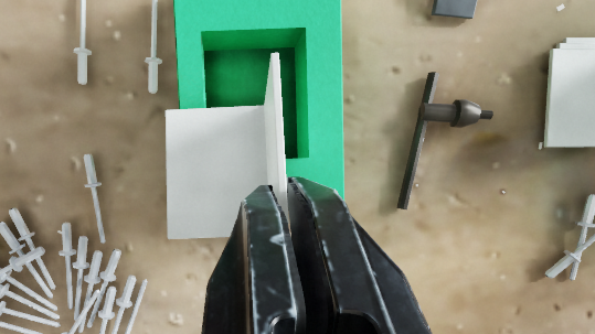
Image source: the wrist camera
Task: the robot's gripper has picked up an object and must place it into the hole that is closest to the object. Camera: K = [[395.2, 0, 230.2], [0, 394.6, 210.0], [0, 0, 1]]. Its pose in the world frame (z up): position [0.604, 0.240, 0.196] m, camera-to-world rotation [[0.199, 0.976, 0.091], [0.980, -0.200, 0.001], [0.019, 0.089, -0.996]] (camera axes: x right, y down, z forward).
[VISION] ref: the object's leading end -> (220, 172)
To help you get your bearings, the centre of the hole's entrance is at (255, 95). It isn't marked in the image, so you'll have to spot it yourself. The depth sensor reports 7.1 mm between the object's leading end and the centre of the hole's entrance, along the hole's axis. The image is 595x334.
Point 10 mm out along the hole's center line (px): (258, 89)
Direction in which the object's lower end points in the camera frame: [0.03, 0.13, 0.99]
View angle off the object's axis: 14°
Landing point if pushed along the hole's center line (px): (220, 172)
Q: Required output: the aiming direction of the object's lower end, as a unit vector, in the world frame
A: [0.23, 0.00, -0.97]
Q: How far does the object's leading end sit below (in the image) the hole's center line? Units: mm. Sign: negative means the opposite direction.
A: +25
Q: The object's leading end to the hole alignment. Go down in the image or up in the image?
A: Up
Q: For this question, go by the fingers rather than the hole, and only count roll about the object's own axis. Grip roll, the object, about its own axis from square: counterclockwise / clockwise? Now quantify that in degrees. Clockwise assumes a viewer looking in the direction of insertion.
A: Counterclockwise, 1°
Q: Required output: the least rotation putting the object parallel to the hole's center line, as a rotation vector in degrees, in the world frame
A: [0, 13, 0]
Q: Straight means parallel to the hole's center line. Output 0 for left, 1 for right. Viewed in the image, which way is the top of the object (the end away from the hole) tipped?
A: 0
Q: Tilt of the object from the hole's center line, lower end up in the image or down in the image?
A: Down
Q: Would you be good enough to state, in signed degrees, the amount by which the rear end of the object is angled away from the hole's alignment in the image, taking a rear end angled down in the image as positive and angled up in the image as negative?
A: -13°
